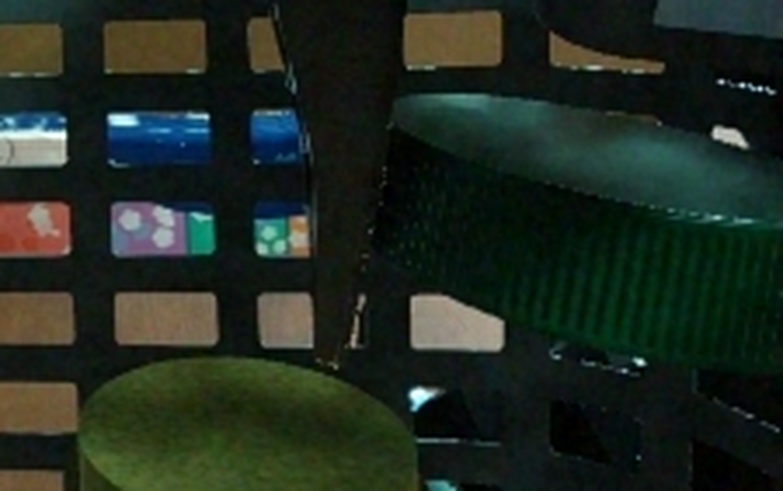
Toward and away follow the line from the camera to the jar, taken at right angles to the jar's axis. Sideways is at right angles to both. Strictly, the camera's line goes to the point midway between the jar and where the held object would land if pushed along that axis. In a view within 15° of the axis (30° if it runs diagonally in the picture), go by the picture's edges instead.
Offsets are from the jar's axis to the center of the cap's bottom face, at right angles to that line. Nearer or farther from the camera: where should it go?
farther
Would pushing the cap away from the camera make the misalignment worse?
No
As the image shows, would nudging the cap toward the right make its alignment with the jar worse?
Yes
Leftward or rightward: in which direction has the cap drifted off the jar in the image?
Rightward
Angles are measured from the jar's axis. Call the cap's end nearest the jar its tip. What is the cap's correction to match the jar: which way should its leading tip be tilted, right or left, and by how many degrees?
Right, 8.1 degrees
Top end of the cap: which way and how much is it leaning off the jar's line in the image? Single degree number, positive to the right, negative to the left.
8.1°
